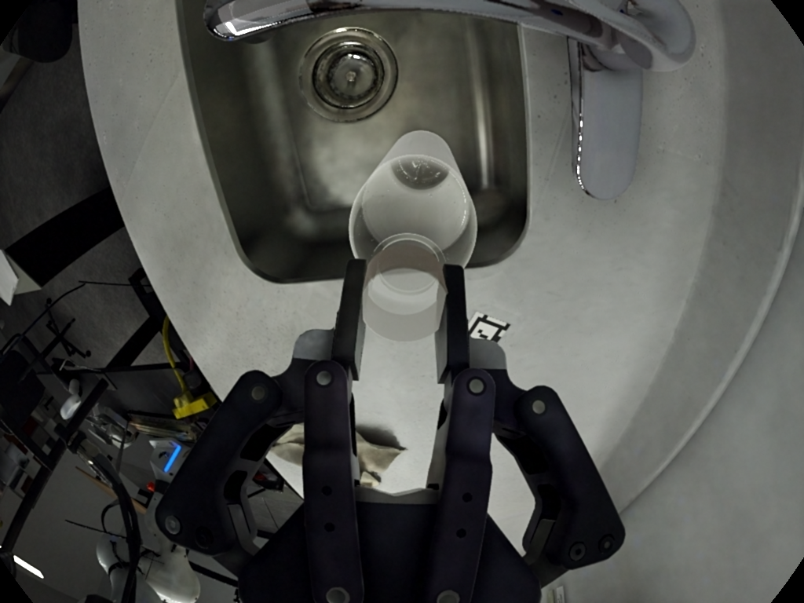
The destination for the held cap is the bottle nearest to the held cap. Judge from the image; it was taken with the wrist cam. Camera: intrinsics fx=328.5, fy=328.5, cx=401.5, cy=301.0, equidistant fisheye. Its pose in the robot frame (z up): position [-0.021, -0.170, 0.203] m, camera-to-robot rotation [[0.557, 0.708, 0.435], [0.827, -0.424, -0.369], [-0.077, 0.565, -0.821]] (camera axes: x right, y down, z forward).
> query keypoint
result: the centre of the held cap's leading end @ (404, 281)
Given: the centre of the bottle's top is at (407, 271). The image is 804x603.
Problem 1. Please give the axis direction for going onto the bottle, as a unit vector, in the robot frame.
[0.00, 0.00, -1.00]

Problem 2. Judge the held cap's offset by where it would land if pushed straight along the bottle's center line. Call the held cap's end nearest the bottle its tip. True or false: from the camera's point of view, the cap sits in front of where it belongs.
True

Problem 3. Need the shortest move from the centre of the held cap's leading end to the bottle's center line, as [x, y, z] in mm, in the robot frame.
[4.9, -3.1, 0.0]

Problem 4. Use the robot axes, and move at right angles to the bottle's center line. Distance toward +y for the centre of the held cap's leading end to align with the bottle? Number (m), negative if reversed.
-0.0031

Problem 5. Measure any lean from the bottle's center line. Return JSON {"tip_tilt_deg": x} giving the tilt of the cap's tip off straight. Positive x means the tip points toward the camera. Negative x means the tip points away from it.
{"tip_tilt_deg": -3}

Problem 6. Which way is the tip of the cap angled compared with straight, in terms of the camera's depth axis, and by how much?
Away from the camera, 3°

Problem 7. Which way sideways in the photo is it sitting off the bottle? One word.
left

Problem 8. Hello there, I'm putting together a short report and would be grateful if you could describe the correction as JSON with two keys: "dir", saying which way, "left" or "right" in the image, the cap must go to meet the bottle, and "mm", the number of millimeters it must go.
{"dir": "right", "mm": 0.8}

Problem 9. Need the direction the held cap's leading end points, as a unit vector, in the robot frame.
[-0.01, -0.08, -1.00]
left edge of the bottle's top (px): (369, 266)
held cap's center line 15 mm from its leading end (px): (404, 303)
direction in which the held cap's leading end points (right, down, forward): [0.00, -0.53, 0.85]
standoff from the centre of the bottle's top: 0.0184 m
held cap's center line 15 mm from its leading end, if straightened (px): (401, 304)
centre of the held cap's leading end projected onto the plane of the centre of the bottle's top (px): (407, 258)
